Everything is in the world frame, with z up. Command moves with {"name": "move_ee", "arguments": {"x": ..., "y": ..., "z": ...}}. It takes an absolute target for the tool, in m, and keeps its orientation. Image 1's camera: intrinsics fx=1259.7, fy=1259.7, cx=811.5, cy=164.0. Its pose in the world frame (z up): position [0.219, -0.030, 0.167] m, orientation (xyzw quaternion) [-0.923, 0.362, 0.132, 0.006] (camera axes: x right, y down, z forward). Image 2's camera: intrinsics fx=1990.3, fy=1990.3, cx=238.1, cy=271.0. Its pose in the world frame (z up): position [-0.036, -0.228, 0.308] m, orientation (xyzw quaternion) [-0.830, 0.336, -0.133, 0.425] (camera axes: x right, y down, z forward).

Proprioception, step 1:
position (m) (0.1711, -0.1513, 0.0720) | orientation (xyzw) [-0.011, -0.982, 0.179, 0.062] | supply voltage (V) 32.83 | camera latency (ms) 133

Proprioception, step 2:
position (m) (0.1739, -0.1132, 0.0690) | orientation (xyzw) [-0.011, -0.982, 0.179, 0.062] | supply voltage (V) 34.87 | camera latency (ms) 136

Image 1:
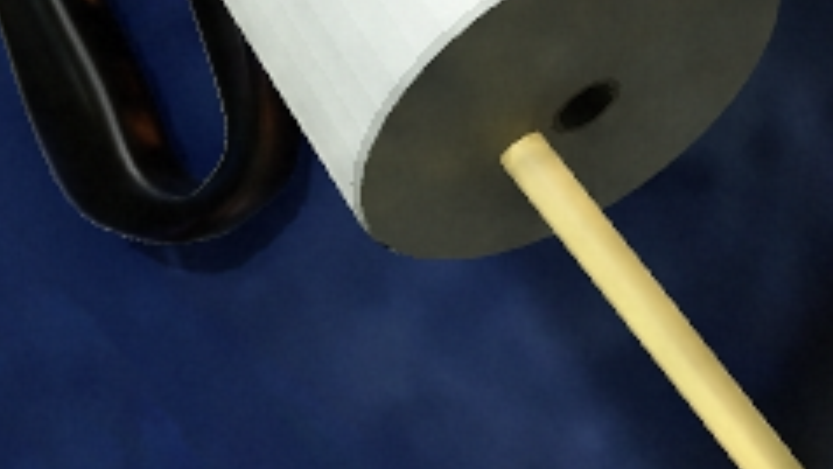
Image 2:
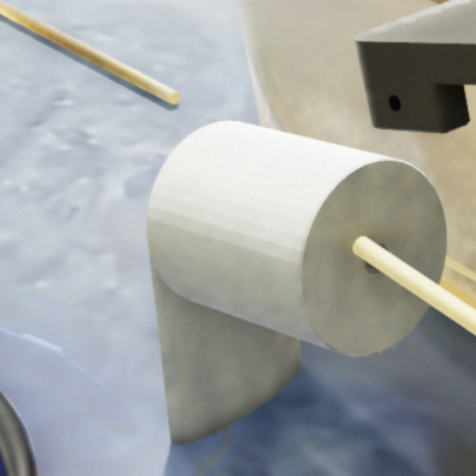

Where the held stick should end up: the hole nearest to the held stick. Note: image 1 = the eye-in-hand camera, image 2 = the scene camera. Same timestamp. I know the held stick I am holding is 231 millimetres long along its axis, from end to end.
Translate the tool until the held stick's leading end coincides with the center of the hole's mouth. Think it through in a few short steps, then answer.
Now at (0.1739, -0.1132, 0.0690)
Move by (0.0044, 0.0000, -0.0057)
x: 0.1739 + 0.0044 = 0.1783
y: -0.1132 + 0.0000 = -0.1132
z: 0.0690 - 0.0057 = 0.0633
Final answer: {"name": "move_ee", "arguments": {"x": 0.1783, "y": -0.1132, "z": 0.0633}}
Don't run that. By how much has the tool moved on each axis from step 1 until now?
(0.0028, 0.0381, -0.0030)
